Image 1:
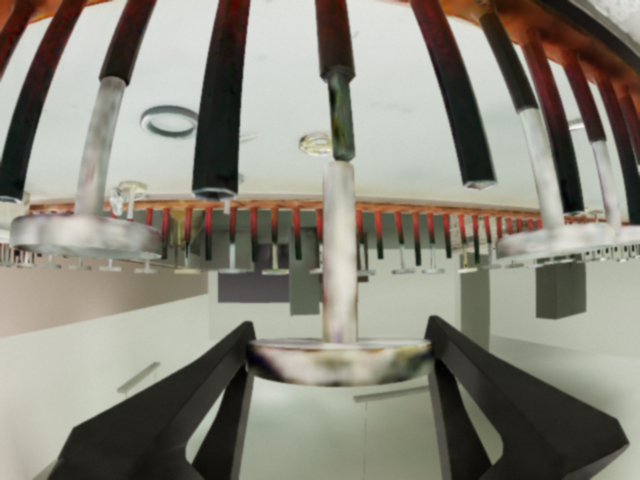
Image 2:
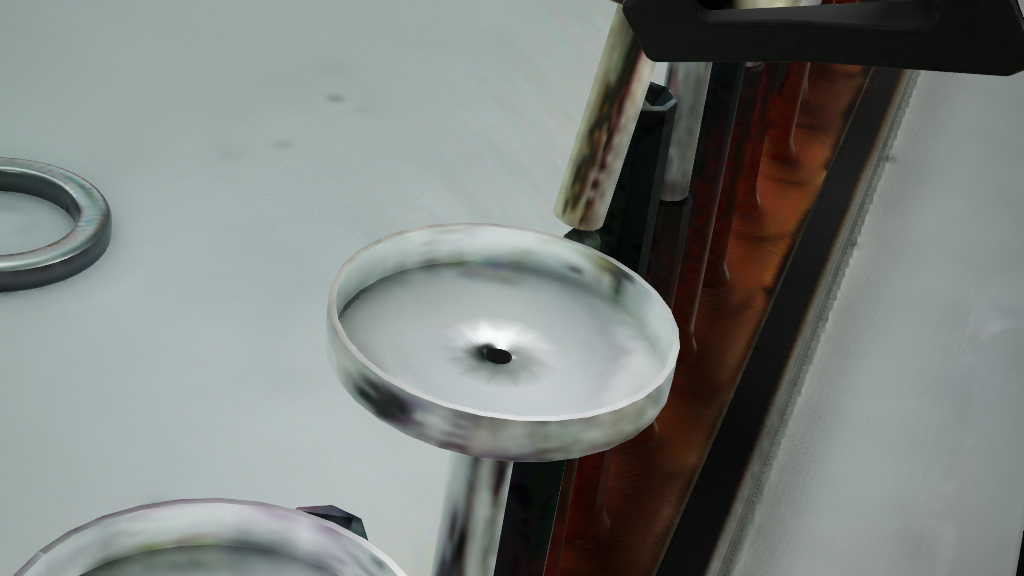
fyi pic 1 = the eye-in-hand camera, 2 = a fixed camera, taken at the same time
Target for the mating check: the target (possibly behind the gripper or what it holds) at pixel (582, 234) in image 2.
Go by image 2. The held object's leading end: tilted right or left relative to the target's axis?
Left
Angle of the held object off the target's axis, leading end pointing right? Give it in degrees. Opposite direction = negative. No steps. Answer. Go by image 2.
-8.0
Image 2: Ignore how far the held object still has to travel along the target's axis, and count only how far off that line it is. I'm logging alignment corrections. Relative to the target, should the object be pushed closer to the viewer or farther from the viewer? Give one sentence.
It should be pushed closer to the viewer.
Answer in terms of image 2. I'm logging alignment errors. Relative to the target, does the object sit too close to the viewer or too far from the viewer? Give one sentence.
It sits too far from the viewer.
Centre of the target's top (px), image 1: (344, 158)
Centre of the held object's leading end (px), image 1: (338, 168)
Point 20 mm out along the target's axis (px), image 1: (346, 207)
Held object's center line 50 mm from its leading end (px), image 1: (339, 295)
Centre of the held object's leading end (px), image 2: (578, 216)
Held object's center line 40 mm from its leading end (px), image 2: (625, 68)
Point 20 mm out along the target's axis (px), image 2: (594, 160)
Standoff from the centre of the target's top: 3.4 mm
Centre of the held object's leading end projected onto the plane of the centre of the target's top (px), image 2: (576, 228)
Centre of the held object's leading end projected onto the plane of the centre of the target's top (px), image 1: (338, 160)
